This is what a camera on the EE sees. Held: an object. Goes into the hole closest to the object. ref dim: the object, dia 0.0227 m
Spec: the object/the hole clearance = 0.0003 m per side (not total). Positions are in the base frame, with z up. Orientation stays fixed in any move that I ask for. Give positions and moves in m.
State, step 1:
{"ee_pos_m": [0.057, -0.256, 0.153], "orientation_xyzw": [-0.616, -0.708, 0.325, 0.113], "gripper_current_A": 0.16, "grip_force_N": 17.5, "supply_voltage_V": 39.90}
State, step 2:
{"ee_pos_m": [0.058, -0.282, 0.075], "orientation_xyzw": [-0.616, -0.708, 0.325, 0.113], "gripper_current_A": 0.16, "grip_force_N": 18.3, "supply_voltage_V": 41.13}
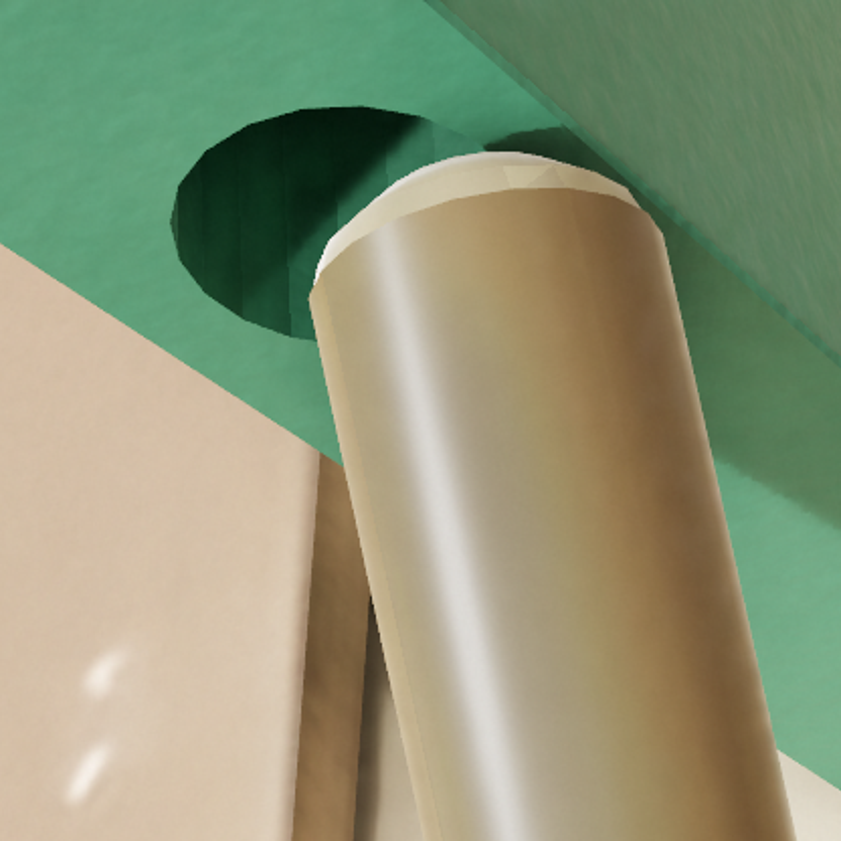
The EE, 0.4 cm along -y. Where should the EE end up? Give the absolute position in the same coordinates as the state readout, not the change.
[0.058, -0.286, 0.075]
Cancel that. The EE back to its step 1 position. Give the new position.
[0.057, -0.256, 0.153]
